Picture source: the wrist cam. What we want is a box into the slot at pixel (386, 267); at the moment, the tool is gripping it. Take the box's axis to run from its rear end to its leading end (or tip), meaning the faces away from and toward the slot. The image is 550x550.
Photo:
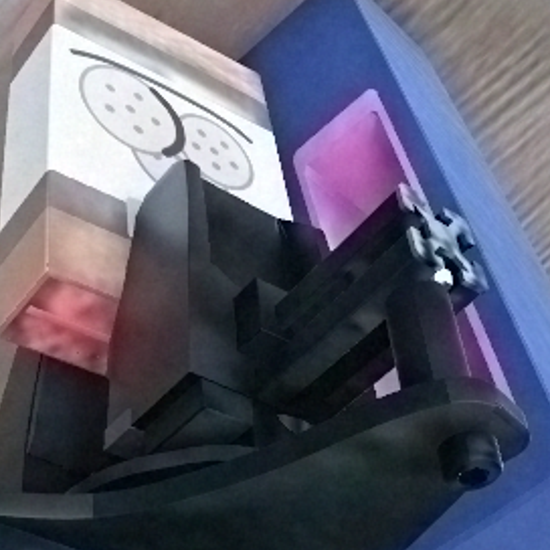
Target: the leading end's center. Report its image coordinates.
(262, 229)
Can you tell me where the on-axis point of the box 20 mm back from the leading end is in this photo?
(167, 186)
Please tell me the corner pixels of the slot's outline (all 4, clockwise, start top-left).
(302, 168), (375, 106), (506, 409), (397, 482)
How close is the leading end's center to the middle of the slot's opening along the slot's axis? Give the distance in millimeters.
15.2 mm
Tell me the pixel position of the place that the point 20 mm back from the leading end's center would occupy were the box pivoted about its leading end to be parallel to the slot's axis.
(181, 167)
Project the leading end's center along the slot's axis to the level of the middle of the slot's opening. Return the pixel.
(318, 271)
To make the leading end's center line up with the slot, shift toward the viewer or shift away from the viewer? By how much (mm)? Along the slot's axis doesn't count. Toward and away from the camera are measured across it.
14.8 mm toward
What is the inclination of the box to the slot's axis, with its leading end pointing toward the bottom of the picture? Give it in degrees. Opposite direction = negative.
-11
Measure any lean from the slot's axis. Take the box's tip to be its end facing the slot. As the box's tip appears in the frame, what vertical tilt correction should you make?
Tip tilted down
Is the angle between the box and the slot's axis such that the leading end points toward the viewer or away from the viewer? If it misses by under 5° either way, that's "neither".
neither
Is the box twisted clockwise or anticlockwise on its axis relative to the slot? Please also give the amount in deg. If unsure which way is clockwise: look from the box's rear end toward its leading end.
5° clockwise
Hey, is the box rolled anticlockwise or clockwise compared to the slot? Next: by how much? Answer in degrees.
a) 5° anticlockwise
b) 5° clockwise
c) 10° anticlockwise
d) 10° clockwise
b
